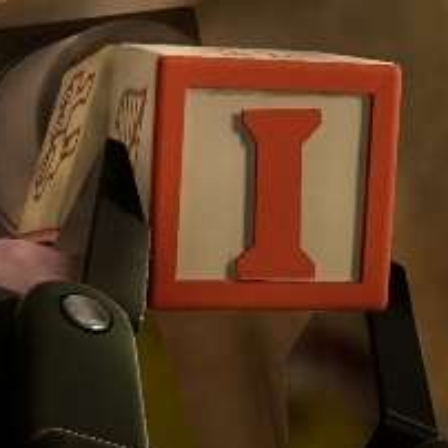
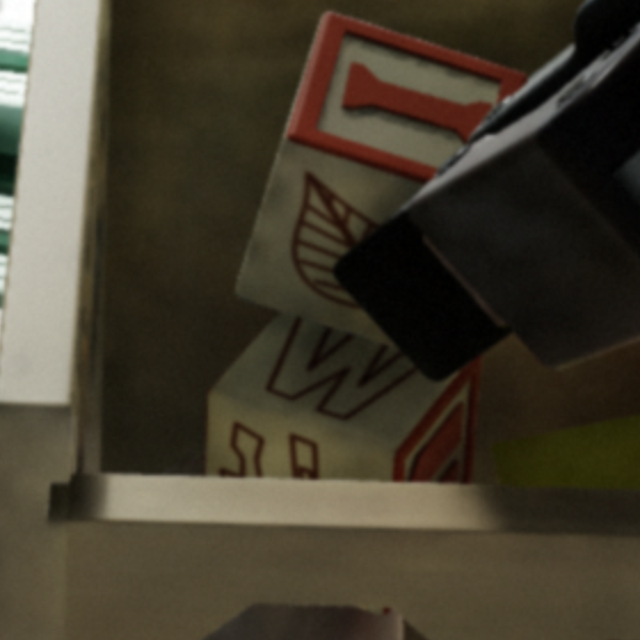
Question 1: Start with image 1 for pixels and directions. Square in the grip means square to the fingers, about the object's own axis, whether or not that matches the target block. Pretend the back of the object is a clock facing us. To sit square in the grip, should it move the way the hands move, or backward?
It should move the way the hands move, 21°.
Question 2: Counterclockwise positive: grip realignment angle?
-21°
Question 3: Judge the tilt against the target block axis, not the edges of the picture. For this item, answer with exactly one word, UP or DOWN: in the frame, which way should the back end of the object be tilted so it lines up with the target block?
UP
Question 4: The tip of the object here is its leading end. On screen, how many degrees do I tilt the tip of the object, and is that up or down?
11°, down
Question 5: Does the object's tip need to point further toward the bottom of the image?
Yes
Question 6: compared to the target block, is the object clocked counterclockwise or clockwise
counterclockwise
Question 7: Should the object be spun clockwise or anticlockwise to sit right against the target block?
clockwise
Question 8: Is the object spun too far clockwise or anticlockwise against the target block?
anticlockwise
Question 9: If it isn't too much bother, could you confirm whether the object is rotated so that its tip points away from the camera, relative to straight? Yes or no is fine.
Yes
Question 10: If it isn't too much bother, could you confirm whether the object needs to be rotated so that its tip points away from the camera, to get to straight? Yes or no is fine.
No
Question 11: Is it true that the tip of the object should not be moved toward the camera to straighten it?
No
